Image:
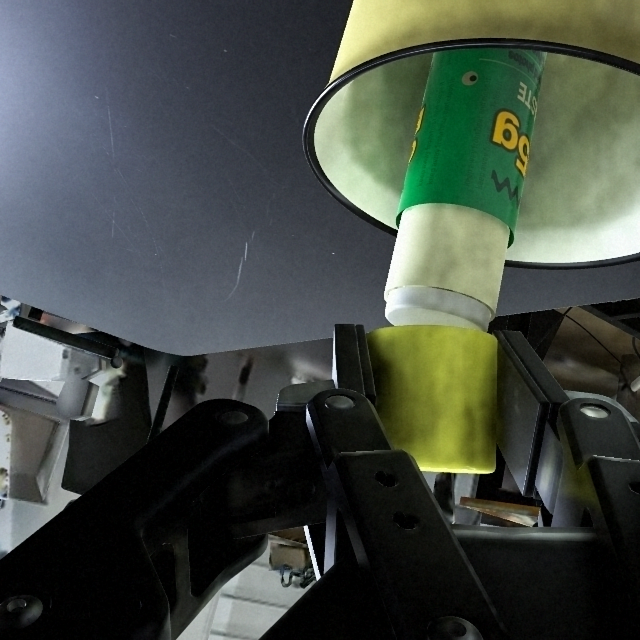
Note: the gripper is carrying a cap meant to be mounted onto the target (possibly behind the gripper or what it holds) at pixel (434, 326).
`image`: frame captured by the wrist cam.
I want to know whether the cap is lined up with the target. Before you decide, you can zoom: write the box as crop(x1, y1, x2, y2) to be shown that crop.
crop(290, 260, 540, 510)
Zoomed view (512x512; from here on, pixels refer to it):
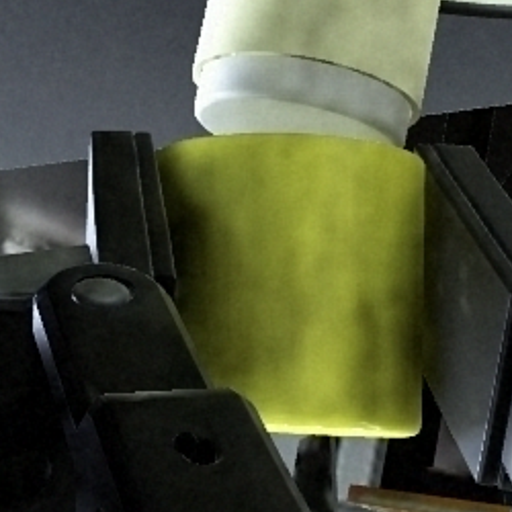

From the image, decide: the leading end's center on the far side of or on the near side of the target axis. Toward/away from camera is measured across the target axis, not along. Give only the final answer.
near side

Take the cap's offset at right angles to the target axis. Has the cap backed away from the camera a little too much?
No

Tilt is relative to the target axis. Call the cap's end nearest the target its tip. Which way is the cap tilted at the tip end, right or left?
Left

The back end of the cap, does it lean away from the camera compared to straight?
Yes
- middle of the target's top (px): (296,135)
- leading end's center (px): (287,161)
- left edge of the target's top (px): (191,114)
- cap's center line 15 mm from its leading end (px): (284,293)
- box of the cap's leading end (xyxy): [154, 132, 423, 187]
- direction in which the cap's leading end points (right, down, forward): [0.06, -0.97, 0.22]
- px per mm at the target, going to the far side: 2.5
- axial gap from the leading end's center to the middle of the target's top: 5 mm
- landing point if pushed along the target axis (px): (296,122)
